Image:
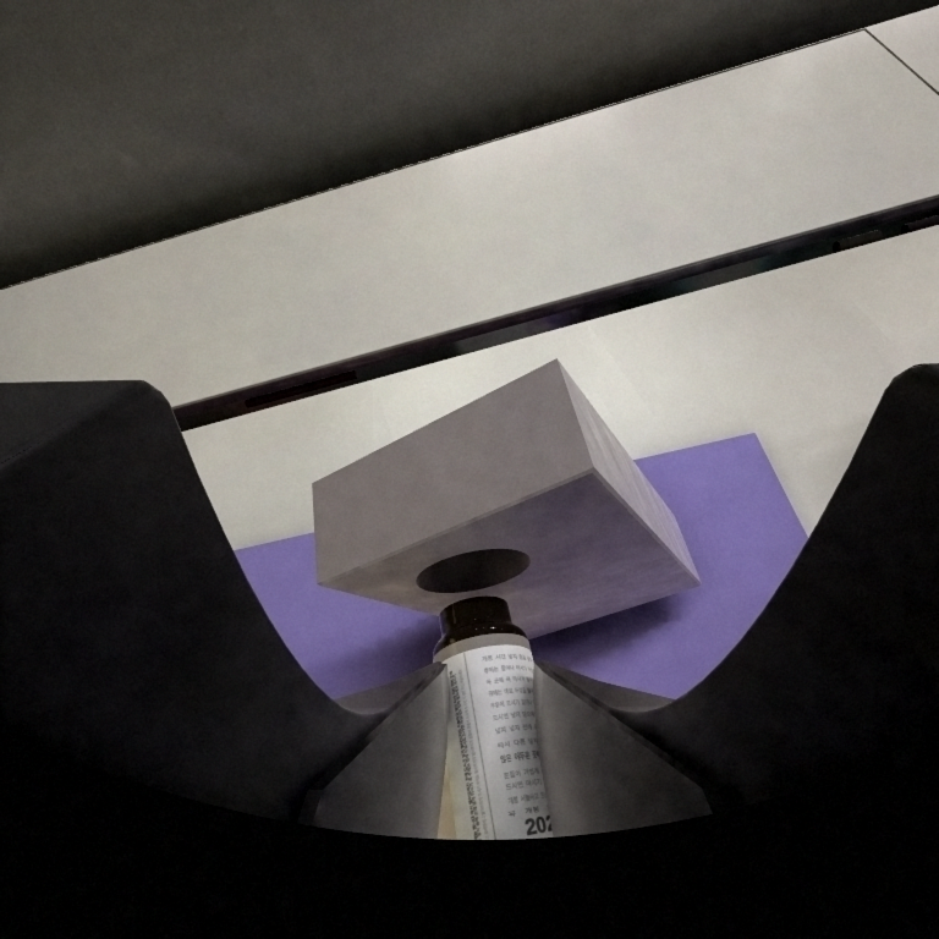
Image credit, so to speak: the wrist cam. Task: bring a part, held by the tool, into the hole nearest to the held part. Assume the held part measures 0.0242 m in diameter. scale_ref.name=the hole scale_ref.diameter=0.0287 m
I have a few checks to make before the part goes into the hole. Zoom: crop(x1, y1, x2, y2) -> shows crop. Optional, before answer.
crop(270, 450, 700, 880)
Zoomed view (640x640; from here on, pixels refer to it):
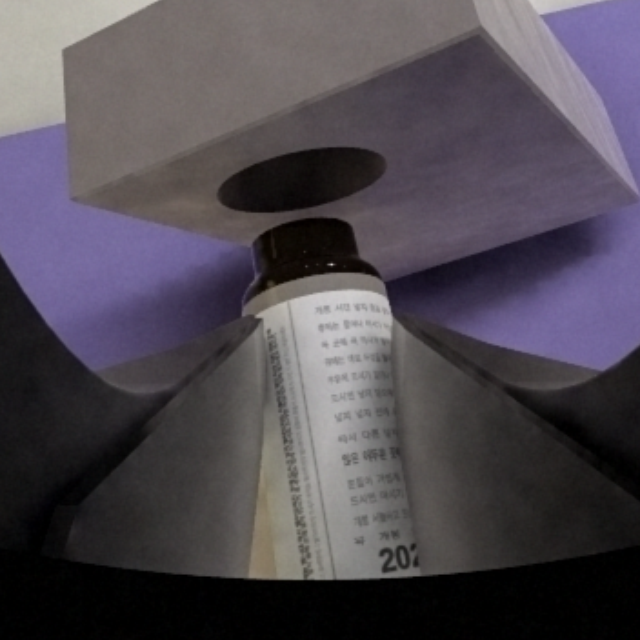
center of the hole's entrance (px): (302, 182)
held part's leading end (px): (302, 240)
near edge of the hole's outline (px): (297, 151)
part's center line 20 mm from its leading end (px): (324, 357)
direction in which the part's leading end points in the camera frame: [-0.17, -0.78, 0.60]
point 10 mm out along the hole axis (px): (314, 241)
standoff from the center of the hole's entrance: 6.5 mm
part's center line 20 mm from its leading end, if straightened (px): (325, 360)
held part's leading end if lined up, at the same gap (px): (310, 219)

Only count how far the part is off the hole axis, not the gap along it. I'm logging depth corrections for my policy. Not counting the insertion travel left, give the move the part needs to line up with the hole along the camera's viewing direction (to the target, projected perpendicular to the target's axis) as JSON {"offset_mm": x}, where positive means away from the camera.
{"offset_mm": -11.5}

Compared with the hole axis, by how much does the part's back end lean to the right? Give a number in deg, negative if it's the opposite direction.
0

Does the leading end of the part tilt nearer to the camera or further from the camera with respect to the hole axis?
further

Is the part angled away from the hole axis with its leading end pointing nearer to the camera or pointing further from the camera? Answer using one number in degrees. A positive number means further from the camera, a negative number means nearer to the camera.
+7
